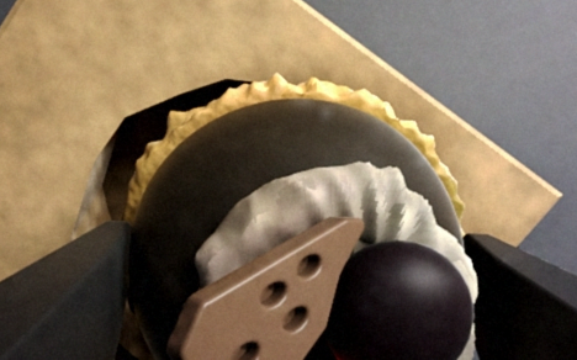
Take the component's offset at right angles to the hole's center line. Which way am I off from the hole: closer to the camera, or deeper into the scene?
Closer to the camera.

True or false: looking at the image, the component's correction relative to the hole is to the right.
False

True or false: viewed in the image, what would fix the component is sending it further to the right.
False
